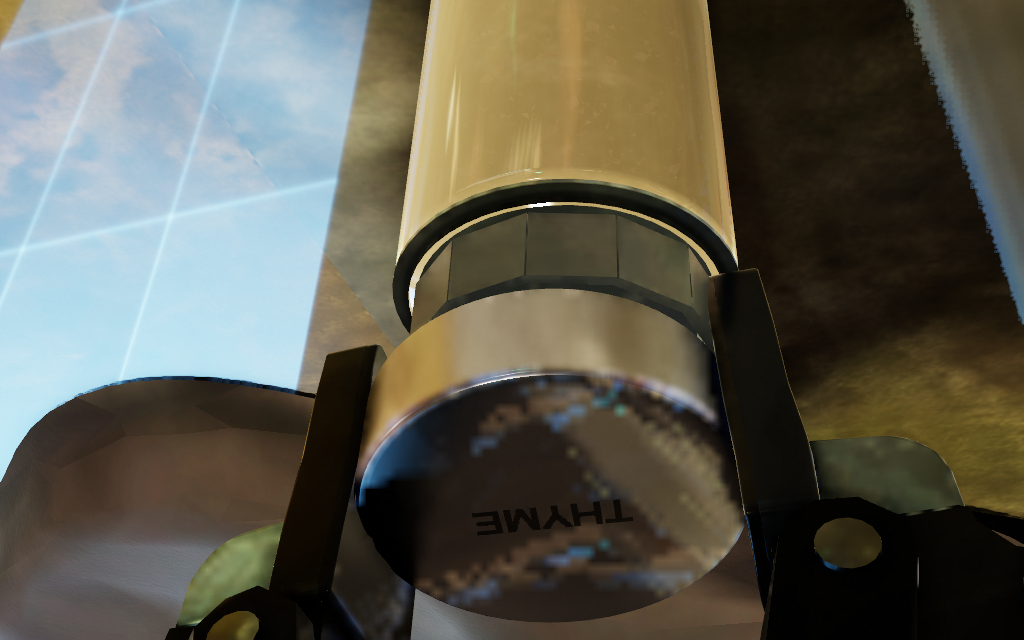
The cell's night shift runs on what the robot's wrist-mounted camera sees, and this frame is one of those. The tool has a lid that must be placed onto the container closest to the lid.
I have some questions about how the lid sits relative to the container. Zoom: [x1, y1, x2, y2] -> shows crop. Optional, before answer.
[310, 110, 840, 640]
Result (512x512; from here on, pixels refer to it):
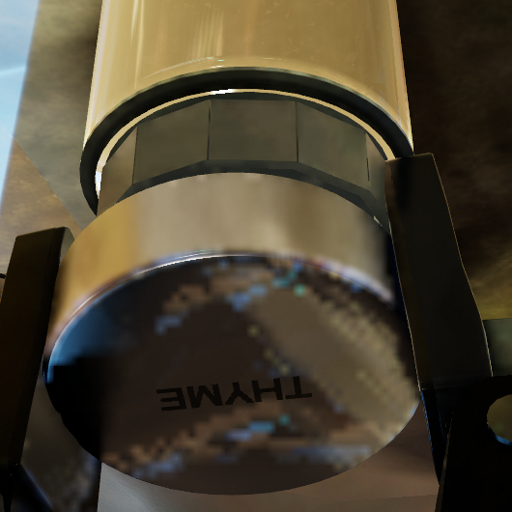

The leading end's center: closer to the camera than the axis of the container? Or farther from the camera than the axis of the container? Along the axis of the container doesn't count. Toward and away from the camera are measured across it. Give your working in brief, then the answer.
Leading end at (231, 308), container at (245, 252)
Gap along the axis ≈ 6.2 mm
Pushed straight on, it lands at (232, 266)
Its miss has a component of 13.8 px farther from the camera
Scale that way ≈ 4.36 px/mm
Offset = 13.8 / 4.36 = 3.2 mm
Answer: Farther

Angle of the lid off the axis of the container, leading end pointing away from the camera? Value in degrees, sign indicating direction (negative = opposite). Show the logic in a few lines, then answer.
Leading end at (231, 308)
10 mm back along its center line: (233, 372)
If it were straight, that would be at (230, 383)
The difference has a component of 8.7 px closer to the camera
At about 3.87 px/mm, that's 8.7 / 3.87 = 2.2 mm
Its back end leans asin(2.2 / 10) = 13° that way, so its leading end points farther from the camera
Answer: 13

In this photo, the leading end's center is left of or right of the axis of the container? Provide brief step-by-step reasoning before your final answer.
Leading end at (231, 308), container at (245, 252)
Gap along the axis ≈ 6.2 mm
Pushed straight on, it lands at (232, 266)
Its miss has a component of 13.1 px left
Scale that way ≈ 8.03 px/mm
Offset = 13.1 / 8.03 = 1.6 mm
Answer: Left

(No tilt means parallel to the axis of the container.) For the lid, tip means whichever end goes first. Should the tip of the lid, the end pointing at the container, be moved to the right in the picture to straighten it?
Yes

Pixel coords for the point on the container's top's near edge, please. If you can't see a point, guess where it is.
(248, 157)

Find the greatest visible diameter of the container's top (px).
302 px

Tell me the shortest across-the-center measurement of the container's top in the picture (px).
167 px

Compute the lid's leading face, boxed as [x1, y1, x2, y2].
[54, 171, 410, 417]

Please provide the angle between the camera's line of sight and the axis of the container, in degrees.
57°

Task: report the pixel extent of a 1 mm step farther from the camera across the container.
4.5
